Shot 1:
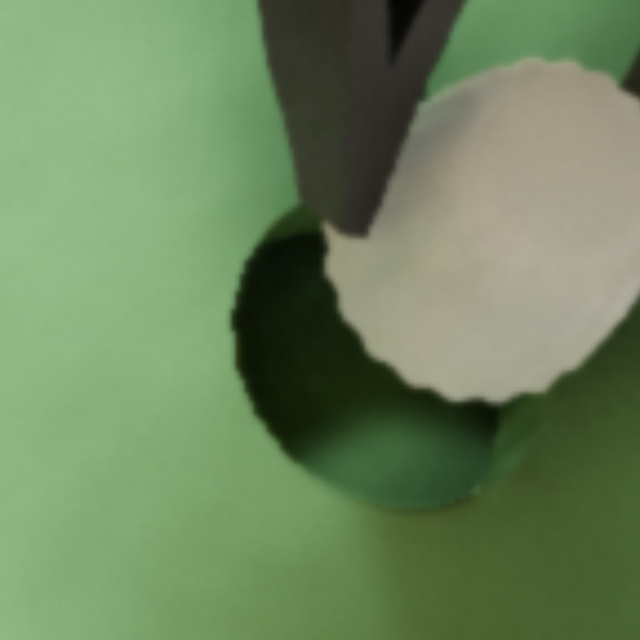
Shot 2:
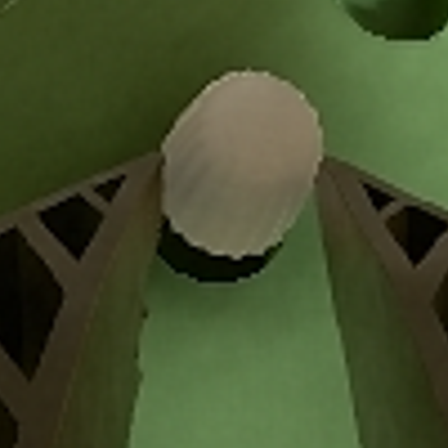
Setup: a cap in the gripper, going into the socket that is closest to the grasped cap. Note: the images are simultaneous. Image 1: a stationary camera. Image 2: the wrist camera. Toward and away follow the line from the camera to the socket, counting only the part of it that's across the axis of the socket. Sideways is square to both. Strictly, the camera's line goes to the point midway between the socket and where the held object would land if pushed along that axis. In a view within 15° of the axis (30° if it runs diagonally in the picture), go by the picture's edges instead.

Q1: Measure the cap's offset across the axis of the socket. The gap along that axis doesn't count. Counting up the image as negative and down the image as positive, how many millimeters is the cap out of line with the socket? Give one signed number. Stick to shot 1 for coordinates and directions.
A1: -1.7 mm
